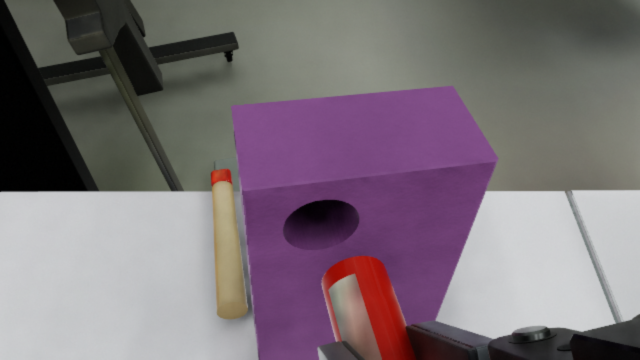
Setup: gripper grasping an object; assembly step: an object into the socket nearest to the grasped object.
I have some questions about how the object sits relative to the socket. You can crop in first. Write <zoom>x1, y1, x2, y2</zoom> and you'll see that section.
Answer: <zoom>210, 110, 460, 360</zoom>
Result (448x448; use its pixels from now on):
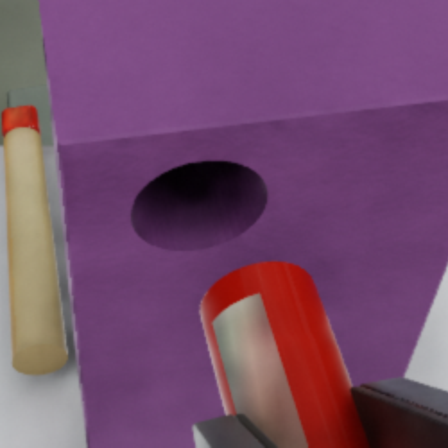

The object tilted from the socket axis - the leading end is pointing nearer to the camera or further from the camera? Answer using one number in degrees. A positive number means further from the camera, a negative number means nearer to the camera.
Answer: +3

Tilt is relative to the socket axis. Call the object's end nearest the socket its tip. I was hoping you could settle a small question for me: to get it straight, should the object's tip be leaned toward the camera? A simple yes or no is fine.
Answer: Yes

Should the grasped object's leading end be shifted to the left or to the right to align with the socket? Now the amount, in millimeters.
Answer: 5 mm left

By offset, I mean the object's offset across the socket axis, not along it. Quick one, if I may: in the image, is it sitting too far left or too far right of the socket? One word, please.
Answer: right

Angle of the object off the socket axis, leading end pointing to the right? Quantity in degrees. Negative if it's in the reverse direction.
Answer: -1
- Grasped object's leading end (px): [257, 298]
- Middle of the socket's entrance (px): [199, 207]
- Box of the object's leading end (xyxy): [199, 259, 314, 334]
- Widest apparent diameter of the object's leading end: 118 px
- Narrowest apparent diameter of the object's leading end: 69 px
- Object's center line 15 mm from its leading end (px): [287, 394]
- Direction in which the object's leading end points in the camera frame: [-0.20, -0.67, 0.72]
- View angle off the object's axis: 55 deg
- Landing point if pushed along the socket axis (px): [229, 202]
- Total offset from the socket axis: 5 mm
